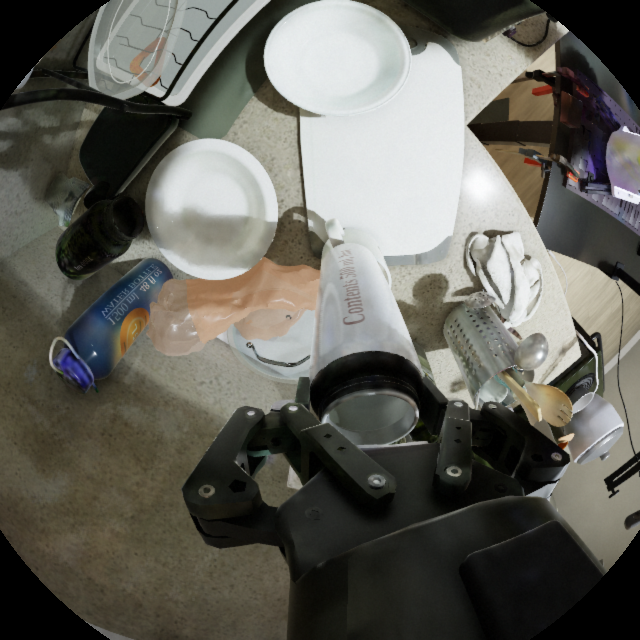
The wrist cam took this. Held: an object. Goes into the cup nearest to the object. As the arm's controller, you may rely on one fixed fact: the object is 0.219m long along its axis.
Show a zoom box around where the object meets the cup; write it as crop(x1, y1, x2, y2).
crop(150, 130, 490, 470)
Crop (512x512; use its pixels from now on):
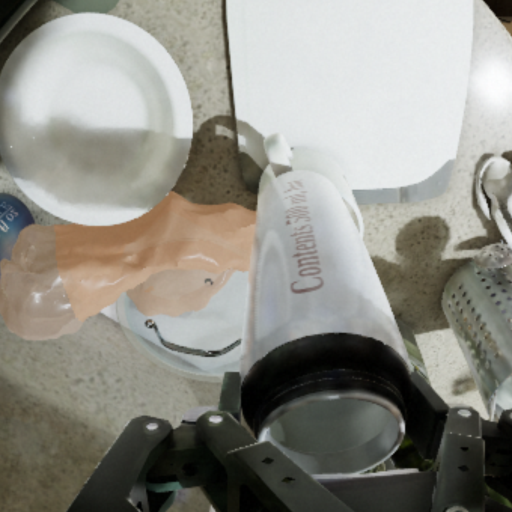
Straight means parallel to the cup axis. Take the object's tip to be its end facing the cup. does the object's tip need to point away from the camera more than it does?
no
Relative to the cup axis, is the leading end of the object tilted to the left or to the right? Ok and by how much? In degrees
1° left
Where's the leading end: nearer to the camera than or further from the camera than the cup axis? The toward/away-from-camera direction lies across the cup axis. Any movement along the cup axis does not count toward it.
Nearer
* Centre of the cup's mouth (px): (309, 234)
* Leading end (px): (300, 210)
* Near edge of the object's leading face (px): (294, 170)
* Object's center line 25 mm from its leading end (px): (302, 223)
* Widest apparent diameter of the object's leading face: 85 px
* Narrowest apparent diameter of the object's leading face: 78 px
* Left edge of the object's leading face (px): (258, 216)
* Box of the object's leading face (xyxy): [258, 170, 342, 248]
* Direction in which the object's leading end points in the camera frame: [0.04, -0.54, 0.84]
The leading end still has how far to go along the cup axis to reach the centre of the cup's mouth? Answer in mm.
Hard to tell at this size: about 0 to 11 mm. A closer look would help.
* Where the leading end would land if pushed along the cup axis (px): (300, 209)
